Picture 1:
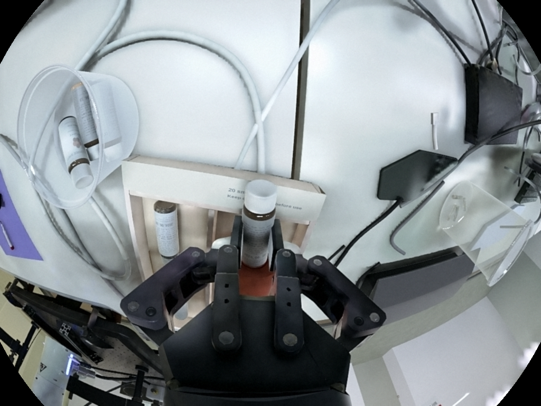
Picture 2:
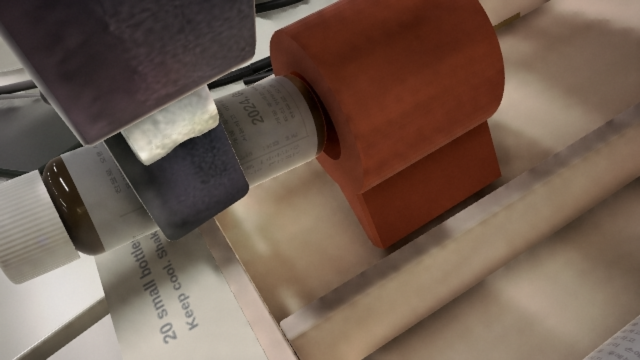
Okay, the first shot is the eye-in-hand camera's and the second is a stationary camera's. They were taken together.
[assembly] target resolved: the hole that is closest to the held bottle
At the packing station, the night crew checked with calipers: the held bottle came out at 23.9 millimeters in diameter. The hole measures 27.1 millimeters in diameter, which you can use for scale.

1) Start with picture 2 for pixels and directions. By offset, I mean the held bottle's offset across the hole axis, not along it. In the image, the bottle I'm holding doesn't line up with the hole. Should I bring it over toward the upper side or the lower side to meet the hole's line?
lower

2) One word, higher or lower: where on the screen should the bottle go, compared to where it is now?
lower

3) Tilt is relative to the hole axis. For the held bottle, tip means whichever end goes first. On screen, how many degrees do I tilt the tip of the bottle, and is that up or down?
5°, up

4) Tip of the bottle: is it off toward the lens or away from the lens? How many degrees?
Away from the lens, 11°

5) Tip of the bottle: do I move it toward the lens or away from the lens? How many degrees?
Toward the lens, 11°
